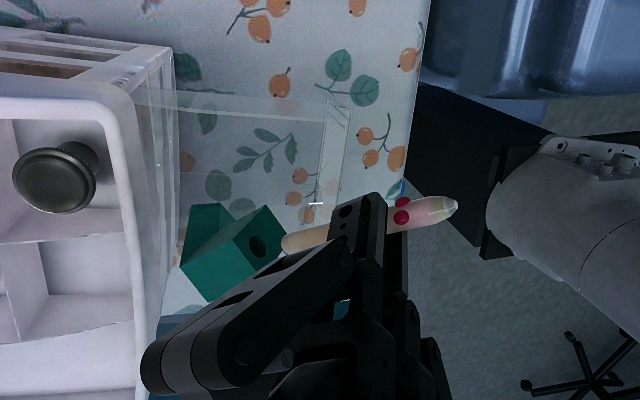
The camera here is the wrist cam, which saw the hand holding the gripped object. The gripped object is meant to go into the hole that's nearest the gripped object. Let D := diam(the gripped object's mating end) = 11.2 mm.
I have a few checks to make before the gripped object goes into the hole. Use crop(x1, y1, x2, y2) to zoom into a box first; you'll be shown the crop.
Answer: crop(210, 180, 350, 320)
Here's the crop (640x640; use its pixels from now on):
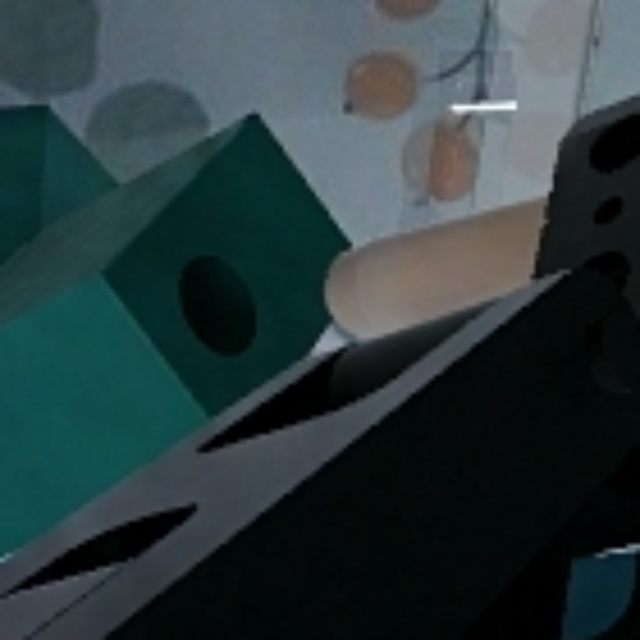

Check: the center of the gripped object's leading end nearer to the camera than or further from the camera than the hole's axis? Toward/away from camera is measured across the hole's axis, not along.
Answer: Further

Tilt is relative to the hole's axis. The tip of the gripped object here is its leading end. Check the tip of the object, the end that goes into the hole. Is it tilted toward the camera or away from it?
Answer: Away from it

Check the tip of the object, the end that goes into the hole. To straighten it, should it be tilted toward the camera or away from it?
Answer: Toward the camera
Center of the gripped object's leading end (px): (338, 298)
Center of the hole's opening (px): (218, 305)
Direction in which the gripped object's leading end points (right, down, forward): [-0.77, 0.24, 0.59]
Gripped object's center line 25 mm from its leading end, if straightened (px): (509, 218)
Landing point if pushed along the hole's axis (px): (246, 340)
